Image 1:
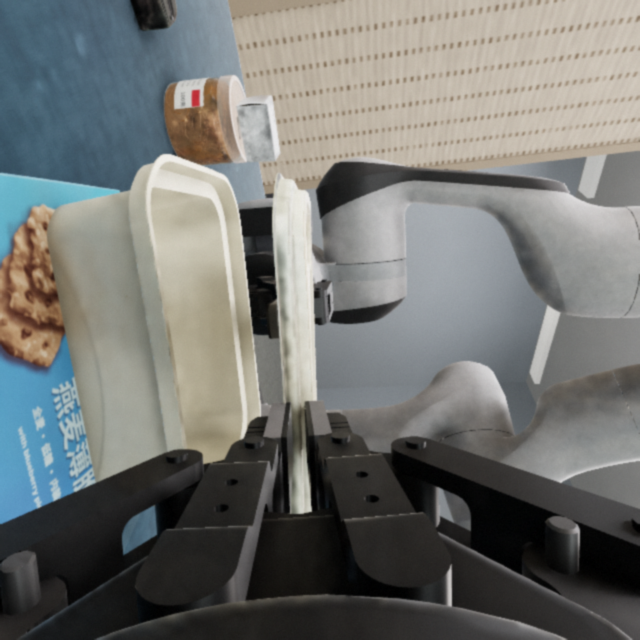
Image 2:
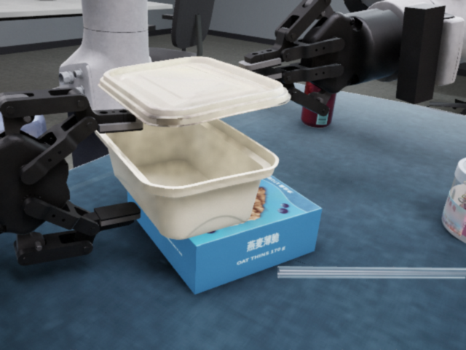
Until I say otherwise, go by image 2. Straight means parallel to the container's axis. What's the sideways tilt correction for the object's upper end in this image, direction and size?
Right, 6.4°

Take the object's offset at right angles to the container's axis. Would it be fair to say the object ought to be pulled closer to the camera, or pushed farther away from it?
pulled

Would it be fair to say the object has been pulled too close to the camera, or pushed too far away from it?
pushed

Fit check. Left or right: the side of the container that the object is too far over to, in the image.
Right

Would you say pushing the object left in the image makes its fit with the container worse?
No

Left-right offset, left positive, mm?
-7.0 mm
